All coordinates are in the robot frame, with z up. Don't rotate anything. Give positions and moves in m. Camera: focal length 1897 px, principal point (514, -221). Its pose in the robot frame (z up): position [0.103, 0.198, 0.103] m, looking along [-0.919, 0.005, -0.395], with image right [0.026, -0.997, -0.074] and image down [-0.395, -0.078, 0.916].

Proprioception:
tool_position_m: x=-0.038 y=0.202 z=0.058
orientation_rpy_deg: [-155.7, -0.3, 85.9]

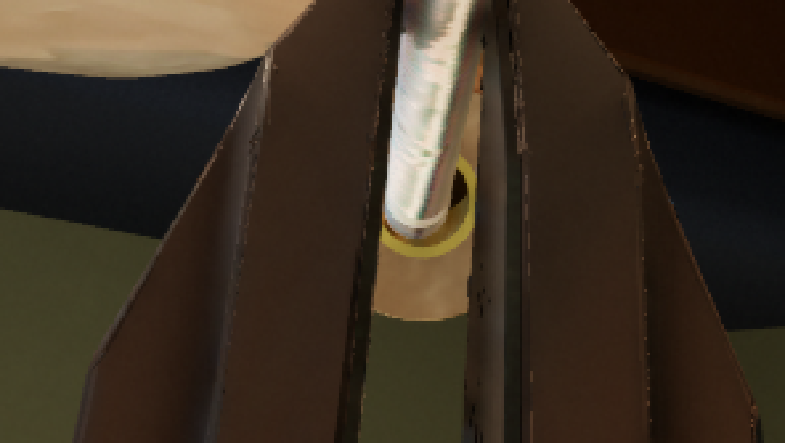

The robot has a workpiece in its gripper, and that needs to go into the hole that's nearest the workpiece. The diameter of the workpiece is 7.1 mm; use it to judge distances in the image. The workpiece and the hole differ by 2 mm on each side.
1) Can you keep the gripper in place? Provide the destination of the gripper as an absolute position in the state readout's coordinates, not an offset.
x=-0.038 y=0.202 z=0.058
